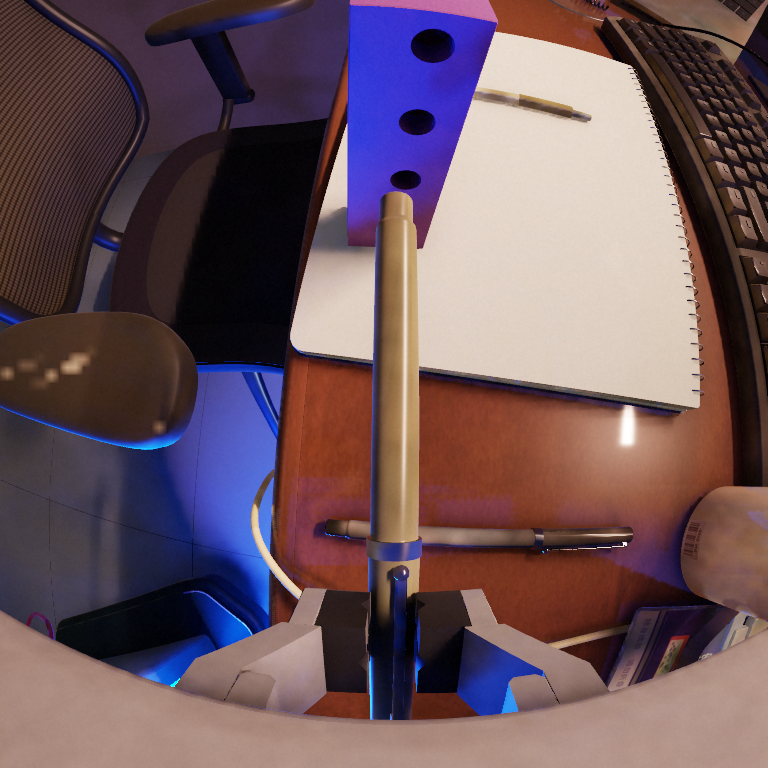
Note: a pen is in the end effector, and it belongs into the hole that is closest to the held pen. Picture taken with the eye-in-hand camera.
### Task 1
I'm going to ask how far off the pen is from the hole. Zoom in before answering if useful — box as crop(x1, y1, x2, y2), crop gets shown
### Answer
crop(260, 70, 560, 370)
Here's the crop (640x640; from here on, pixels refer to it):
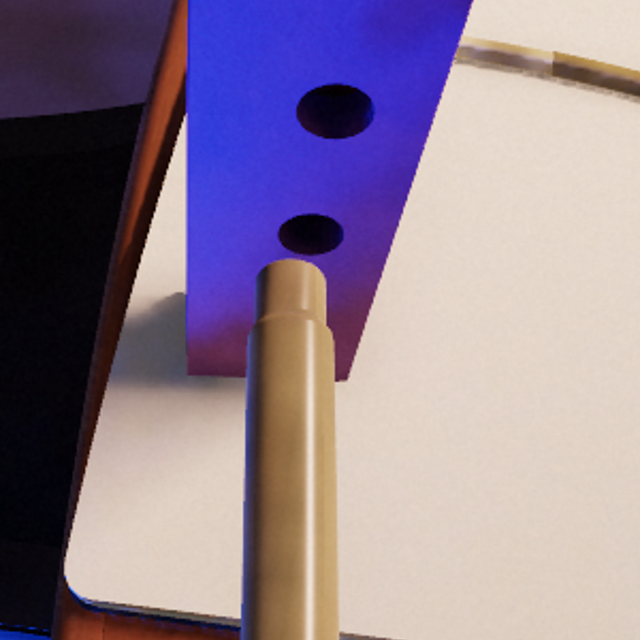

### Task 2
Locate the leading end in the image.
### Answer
(290, 278)

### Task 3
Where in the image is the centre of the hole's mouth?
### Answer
(335, 112)

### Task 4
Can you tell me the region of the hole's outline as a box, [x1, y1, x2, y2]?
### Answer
[295, 83, 375, 139]

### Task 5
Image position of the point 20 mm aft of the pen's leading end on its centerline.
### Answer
(290, 409)

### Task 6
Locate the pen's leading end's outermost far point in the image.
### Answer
(291, 298)

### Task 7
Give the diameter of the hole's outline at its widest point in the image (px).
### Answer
79

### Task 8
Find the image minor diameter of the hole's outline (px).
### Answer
56

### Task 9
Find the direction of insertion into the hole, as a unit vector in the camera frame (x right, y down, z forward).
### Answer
[0.01, -0.98, 0.20]

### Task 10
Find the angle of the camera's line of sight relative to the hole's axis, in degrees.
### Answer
41

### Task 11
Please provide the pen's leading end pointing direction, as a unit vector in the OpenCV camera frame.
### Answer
[0.01, -0.98, 0.20]

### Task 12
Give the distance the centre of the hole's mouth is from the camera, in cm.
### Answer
13.5 cm

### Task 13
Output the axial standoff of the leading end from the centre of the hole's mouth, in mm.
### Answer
33.4

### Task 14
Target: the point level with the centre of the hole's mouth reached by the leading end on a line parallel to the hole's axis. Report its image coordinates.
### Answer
(288, 113)

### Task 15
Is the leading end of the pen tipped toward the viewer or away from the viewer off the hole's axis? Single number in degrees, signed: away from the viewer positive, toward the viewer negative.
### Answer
0

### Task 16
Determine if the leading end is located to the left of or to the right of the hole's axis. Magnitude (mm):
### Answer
7.0 mm left

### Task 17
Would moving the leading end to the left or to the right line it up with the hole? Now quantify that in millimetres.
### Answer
7.0 mm right
